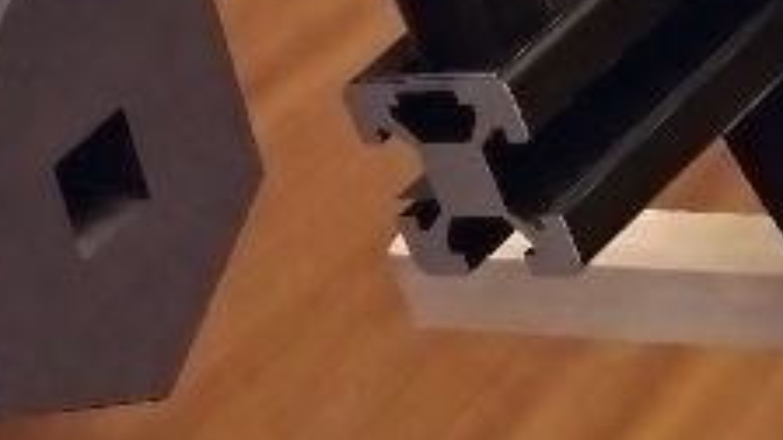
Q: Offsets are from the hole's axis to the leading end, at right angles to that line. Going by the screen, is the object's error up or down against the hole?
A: The error is down on the screen.
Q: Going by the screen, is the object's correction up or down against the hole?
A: The correction is up on the screen.
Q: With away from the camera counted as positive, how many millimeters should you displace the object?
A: -3 mm
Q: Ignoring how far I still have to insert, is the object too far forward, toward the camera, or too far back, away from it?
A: It's too far back.
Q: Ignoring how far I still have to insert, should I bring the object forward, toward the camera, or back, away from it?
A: I should bring it forward.
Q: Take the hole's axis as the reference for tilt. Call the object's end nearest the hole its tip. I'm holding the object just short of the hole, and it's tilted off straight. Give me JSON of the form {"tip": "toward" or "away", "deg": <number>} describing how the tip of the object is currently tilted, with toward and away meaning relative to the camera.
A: {"tip": "away", "deg": 5}
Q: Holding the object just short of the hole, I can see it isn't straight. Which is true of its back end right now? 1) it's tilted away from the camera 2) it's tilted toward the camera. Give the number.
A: 2
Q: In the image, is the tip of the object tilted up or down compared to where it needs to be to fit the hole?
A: down
